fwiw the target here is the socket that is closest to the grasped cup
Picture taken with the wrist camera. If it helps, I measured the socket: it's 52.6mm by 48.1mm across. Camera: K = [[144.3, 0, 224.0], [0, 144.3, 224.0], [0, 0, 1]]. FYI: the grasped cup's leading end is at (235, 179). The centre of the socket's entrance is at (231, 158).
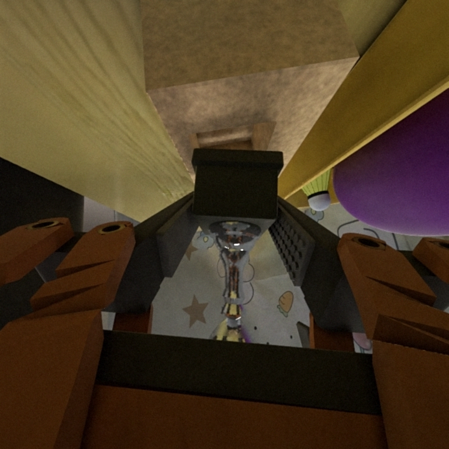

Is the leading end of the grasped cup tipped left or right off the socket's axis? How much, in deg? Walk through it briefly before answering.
Leading end at (235, 179)
50 mm back along its center line: (231, 253)
If it were straight, that would be at (247, 253)
The difference has a component of 15.7 px left
At about 1.67 px/mm, that's 15.7 / 1.67 = 9.4 mm
Its rear end leans asin(9.4 / 50) = 11° that way, so its leading end points right
Final answer: 11 degrees right
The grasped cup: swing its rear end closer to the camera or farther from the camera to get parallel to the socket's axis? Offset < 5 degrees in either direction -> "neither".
farther
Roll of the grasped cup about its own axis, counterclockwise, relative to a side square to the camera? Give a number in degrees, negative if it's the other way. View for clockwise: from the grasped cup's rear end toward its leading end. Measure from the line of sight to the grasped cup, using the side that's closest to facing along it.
-1
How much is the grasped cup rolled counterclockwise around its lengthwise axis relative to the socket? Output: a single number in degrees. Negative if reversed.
-1
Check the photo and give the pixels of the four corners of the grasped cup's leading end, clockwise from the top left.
(192, 147), (284, 151), (261, 199), (206, 196)
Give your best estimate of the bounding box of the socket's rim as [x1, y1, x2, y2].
[187, 120, 277, 181]
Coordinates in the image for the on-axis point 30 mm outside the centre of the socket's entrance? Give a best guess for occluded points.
(238, 198)
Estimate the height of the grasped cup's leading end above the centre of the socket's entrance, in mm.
16.2
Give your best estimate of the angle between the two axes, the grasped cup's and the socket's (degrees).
14
